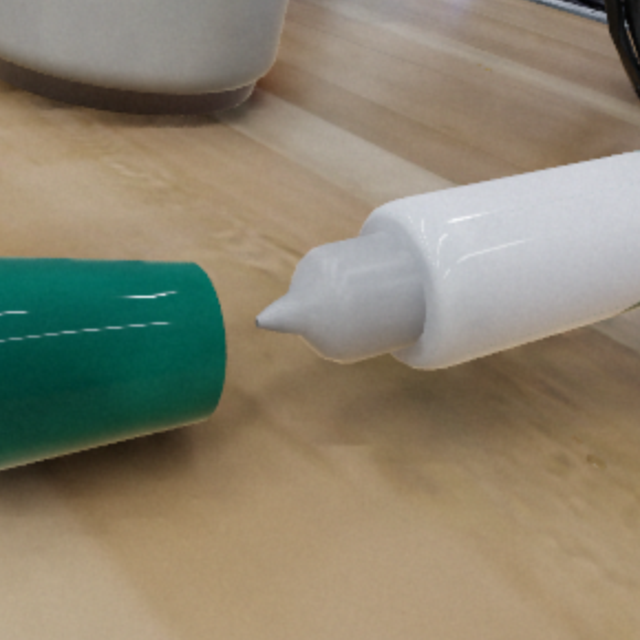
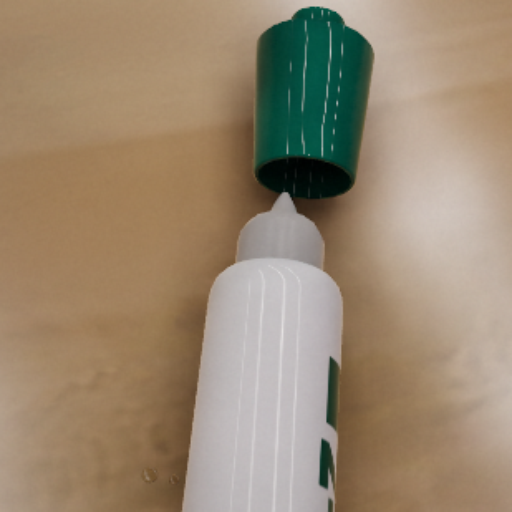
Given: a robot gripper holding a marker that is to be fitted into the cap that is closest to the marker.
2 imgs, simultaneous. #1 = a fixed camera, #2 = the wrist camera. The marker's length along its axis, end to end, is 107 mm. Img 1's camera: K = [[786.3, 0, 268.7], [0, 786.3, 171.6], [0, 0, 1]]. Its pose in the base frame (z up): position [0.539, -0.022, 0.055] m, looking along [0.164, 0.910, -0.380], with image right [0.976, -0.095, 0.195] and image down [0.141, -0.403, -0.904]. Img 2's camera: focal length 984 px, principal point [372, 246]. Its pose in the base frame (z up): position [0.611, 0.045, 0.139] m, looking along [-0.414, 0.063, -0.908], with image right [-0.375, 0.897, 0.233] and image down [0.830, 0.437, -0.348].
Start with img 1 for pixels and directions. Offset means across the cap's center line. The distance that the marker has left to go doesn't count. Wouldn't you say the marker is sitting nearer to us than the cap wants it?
Yes
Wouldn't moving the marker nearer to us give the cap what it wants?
No
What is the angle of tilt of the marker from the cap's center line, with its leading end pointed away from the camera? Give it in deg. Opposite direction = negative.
7
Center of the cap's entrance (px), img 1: [195, 339]
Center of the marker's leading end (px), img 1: [257, 322]
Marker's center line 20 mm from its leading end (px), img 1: [433, 278]
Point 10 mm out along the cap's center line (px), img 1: [286, 330]
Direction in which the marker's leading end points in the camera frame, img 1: [-0.91, 0.16, -0.38]
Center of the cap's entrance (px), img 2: [304, 178]
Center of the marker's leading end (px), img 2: [285, 194]
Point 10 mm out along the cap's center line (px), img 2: [299, 242]
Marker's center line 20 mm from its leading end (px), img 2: [274, 320]
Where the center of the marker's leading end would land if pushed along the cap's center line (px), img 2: [287, 165]
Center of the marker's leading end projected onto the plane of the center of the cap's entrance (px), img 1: [213, 327]
